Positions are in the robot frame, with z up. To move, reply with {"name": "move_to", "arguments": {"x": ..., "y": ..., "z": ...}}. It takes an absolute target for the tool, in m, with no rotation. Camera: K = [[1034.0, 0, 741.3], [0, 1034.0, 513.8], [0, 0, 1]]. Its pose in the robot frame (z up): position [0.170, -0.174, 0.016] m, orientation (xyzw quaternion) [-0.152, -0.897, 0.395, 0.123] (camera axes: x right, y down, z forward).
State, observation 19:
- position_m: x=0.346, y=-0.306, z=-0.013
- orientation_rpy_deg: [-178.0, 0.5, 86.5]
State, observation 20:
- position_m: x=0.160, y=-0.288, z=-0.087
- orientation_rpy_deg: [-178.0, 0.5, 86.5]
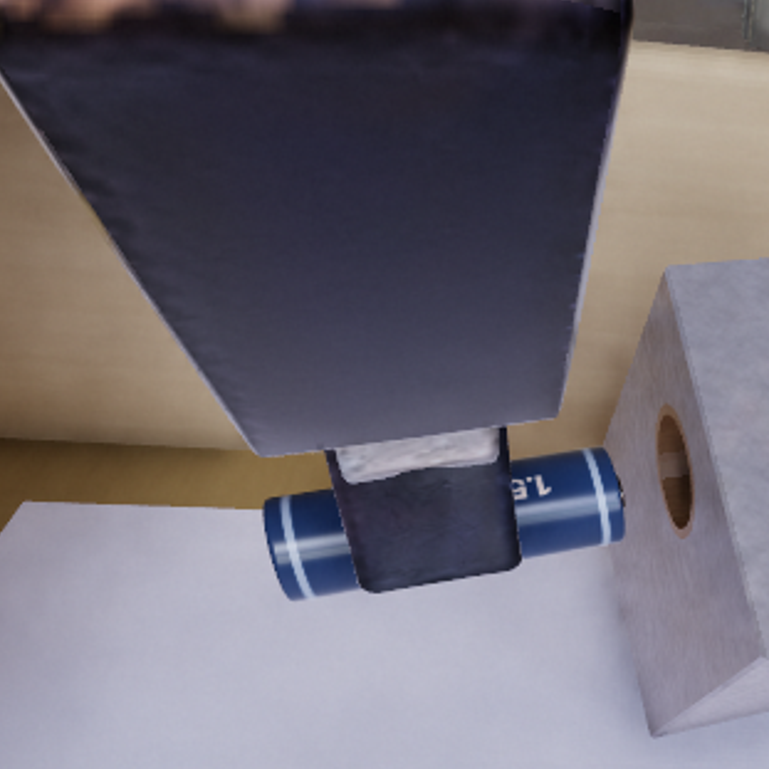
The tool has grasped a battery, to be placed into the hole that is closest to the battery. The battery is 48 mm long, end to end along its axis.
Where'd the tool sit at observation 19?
x=0.346, y=-0.306, z=-0.013
